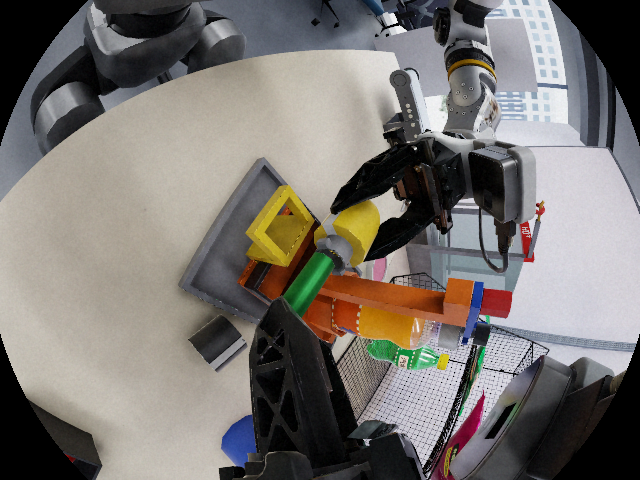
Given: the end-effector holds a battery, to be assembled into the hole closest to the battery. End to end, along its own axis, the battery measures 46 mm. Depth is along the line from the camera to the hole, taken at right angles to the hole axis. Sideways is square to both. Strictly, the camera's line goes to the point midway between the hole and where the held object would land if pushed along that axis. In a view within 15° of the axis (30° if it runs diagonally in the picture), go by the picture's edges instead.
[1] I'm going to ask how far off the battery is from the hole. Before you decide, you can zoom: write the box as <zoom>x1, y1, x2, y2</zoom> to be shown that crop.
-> <zoom>270, 240, 370, 340</zoom>
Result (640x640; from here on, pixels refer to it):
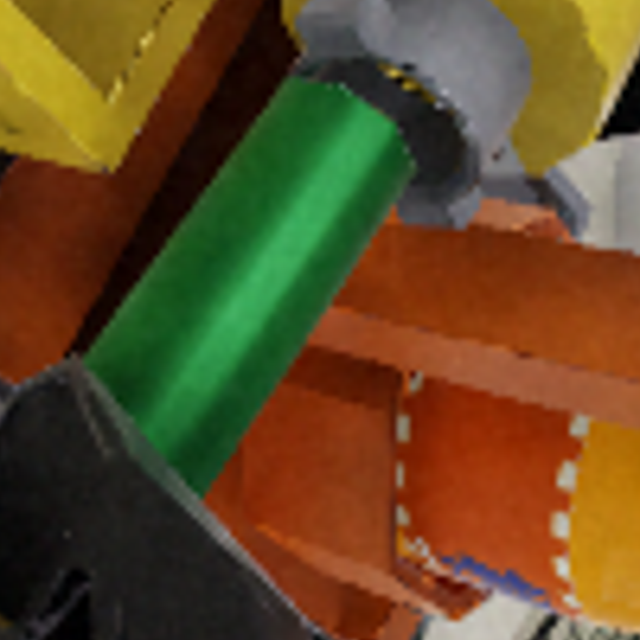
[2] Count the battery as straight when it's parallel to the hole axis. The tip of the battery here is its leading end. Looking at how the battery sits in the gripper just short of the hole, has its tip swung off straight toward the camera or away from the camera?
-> Its tip has swung 8° toward the camera.
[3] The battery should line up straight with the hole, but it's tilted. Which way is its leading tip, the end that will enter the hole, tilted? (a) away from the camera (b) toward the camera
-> b
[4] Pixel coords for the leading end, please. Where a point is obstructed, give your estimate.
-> (347, 129)
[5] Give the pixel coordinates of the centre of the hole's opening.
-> (380, 131)
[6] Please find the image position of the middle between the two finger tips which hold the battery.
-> (100, 447)
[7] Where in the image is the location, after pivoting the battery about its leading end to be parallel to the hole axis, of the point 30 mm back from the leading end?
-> (172, 382)
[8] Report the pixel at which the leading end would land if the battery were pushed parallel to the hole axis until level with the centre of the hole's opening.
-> (356, 115)
